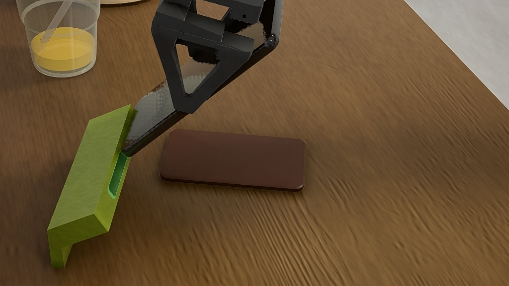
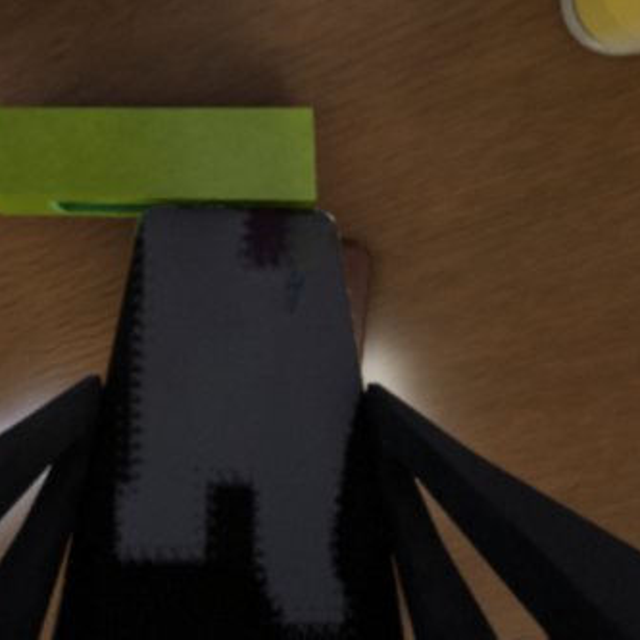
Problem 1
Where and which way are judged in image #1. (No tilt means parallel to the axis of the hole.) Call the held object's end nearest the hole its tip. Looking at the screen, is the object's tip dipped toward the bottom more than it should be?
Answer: Yes

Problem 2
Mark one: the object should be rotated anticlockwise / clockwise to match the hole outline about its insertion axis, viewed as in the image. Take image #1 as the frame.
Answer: anticlockwise

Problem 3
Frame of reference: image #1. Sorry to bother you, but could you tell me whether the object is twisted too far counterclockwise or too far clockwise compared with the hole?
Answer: Clockwise

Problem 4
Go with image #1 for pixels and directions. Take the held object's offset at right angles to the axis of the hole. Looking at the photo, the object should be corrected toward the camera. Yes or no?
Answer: Yes

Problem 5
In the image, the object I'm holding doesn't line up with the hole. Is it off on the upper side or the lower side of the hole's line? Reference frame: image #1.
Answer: upper

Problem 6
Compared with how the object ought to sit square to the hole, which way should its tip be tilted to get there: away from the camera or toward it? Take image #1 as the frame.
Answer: Toward it
